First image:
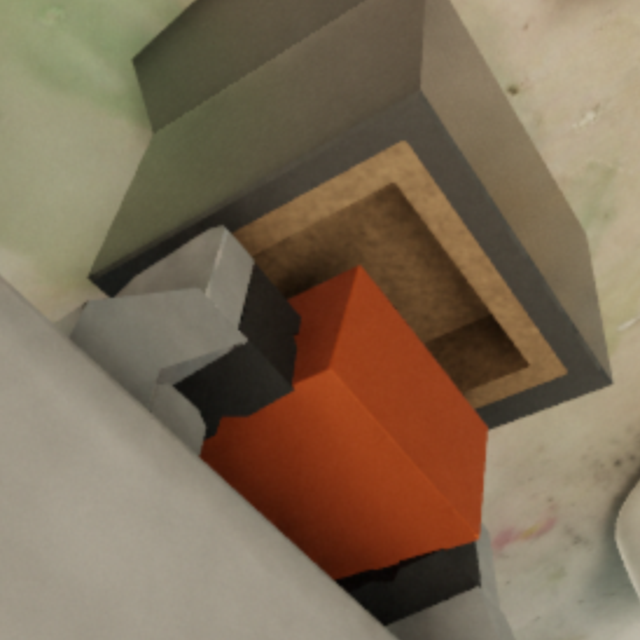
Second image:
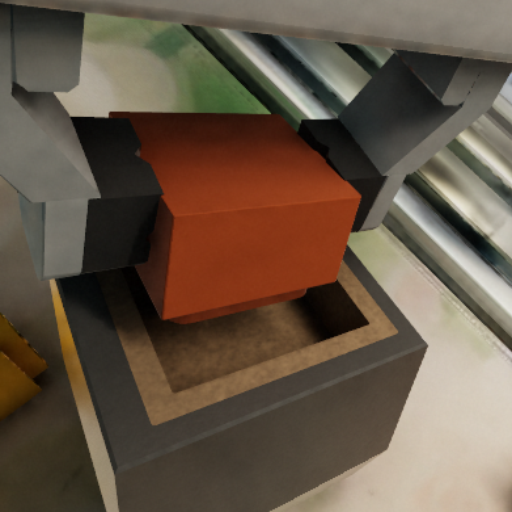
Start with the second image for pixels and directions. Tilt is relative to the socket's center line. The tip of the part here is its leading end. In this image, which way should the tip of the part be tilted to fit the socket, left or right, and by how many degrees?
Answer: Right, 4 degrees
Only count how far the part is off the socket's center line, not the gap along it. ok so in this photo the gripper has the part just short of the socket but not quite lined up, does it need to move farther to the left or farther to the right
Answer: farther to the right
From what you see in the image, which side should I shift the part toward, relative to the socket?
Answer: The right
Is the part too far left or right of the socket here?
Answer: left
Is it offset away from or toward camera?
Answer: Away
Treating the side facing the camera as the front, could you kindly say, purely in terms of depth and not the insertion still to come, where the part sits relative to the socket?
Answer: Behind it
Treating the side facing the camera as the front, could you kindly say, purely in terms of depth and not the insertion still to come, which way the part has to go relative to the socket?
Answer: Toward the front
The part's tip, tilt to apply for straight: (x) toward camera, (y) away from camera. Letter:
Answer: y
